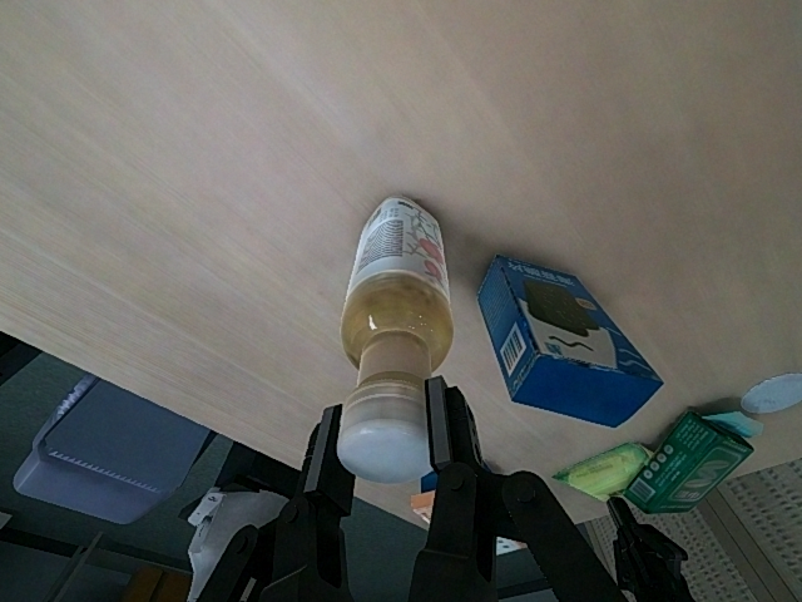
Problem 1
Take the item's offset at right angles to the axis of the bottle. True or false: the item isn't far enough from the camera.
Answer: True

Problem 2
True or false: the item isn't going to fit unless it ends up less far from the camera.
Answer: False

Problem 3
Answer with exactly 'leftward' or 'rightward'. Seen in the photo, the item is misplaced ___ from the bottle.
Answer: leftward

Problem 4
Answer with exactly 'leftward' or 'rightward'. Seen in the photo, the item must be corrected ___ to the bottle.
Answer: rightward
